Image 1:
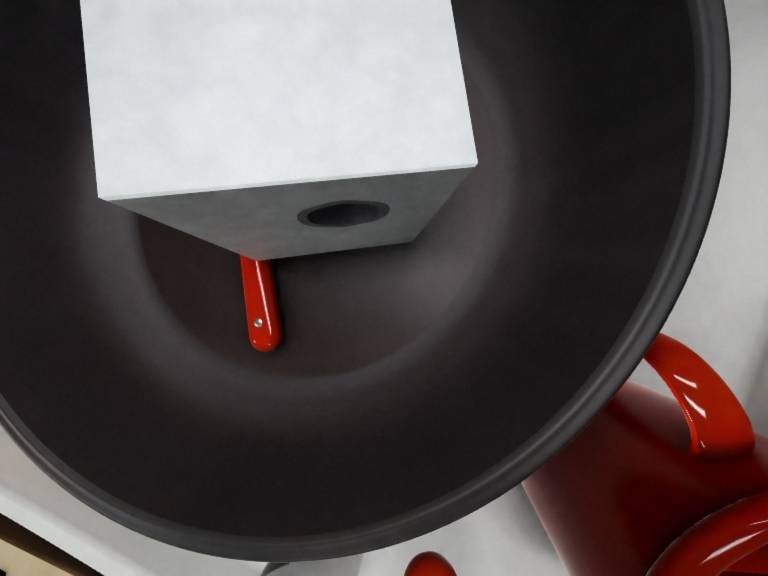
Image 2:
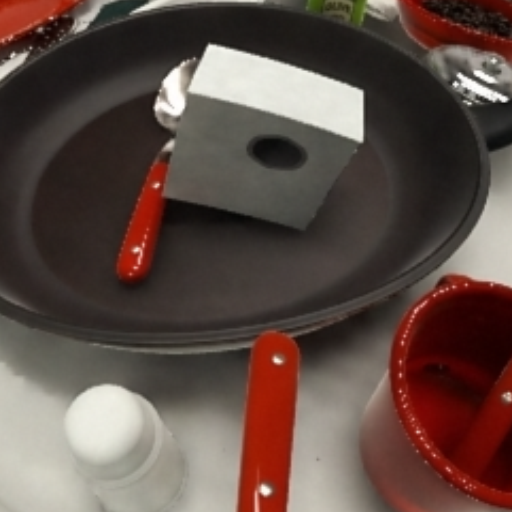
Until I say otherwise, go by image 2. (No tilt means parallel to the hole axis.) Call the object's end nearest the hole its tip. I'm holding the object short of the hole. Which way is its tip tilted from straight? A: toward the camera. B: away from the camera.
B
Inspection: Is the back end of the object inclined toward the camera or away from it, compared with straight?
The back end is inclined 15° toward the camera.
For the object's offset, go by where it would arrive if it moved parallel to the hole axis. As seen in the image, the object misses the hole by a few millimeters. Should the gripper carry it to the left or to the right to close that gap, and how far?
To the left, 10.4 mm
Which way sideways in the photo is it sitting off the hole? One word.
right
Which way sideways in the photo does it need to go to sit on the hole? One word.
left
